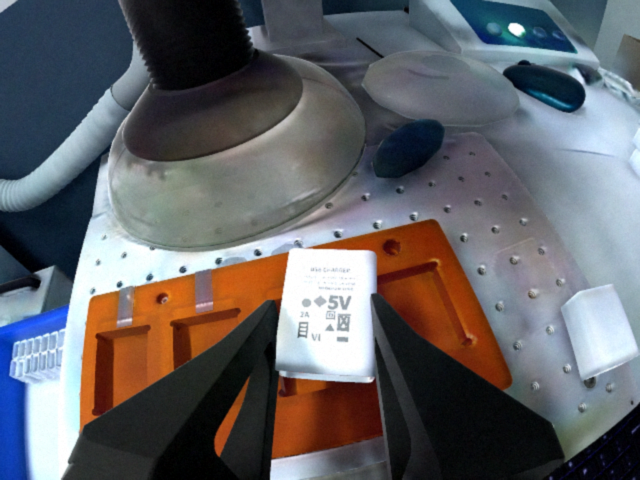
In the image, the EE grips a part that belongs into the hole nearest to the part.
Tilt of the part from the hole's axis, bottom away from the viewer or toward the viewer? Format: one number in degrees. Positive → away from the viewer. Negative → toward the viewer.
6
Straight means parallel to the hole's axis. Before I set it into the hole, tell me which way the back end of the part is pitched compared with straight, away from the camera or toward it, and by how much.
Toward the camera by 6°
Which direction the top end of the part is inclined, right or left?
It is inclined to the left.
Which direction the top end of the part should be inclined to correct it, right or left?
It should be inclined to the right.
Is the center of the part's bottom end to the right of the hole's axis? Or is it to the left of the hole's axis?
Right
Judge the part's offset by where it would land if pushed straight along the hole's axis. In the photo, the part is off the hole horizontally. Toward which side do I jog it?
The left side
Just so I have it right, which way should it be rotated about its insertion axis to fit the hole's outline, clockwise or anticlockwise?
Anticlockwise
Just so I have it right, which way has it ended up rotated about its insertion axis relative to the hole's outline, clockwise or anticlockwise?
Clockwise
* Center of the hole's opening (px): [312, 338]
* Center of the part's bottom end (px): [331, 324]
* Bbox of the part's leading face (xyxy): [285, 271, 373, 382]
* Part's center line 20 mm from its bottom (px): [327, 309]
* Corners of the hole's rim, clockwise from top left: [263, 301], [341, 284], [368, 378], [279, 398]
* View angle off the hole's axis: 20°
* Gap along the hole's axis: 15 mm
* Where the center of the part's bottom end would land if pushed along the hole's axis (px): [332, 336]
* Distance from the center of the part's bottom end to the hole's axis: 9 mm
